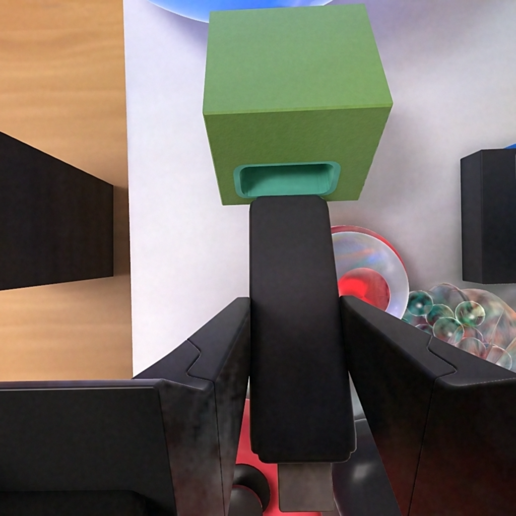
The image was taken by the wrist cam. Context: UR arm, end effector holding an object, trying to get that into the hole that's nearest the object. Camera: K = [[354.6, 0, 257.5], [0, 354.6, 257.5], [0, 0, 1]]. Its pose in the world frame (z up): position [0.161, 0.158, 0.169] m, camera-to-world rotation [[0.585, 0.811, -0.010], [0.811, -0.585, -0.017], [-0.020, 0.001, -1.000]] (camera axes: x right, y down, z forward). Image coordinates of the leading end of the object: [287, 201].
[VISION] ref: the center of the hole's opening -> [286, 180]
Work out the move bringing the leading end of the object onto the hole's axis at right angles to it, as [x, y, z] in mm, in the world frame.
[-4.1, 1.9, 8.6]
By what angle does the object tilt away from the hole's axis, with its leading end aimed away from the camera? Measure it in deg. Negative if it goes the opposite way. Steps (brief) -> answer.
If it were straight, the object would be seen about 54° from end-on
It's seen about 55° from end-on
Its rear end leans 55 - 54 = 1° away from the camera, so its leading end points toward the camera
Answer: -1
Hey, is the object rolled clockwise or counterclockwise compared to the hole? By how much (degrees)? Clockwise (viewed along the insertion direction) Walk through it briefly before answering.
Across its leading end, its midline runs from [255, 202] to [319, 201]
Matched to the hole, that would run from [255, 202] to [319, 200]
So it's rolled about 1° clockwise
Answer: 1 degree clockwise
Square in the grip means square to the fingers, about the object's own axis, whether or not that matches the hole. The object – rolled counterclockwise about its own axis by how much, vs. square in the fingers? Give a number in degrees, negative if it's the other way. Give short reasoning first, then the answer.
Across its leading end, its midline runs from [255, 202] to [319, 201]
Square in the fingers, that would run from [255, 202] to [319, 201]
So it's rolled about 0°
Answer: 0
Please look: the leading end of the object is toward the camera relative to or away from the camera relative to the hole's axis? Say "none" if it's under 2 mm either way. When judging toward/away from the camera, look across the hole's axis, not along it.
Away
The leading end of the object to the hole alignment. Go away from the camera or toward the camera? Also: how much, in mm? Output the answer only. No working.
9.7 mm toward
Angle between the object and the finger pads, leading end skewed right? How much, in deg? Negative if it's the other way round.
0
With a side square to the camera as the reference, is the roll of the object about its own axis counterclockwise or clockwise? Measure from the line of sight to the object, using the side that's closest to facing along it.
Clockwise
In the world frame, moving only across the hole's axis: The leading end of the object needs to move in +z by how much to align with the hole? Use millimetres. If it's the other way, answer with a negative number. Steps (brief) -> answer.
Move right ≈ 0.1 mm, along [0.52, 0.85, 0.08]
Move away from the camera ≈ -9.7 mm, along [0.43, -0.19, -0.88]
z: 0.1 × 0.08 + -9.7 × -0.88 = 8.5 mm
Answer: 8.5
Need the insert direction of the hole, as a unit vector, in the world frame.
[-0.74, 0.49, -0.46]
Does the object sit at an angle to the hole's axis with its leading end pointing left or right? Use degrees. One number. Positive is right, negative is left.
1
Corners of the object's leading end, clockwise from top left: [255, 193], [321, 191], [317, 209], [255, 210]
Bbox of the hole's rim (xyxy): [238, 163, 336, 196]
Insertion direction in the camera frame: [-0.02, -0.89, 0.46]
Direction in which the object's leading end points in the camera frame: [-0.01, -0.90, 0.44]
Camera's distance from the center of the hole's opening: 12.5 cm
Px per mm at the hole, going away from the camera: 1.9
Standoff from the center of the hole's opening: 1.6 mm
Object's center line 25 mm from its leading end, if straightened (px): [291, 262]
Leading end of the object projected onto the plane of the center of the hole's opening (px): [287, 198]
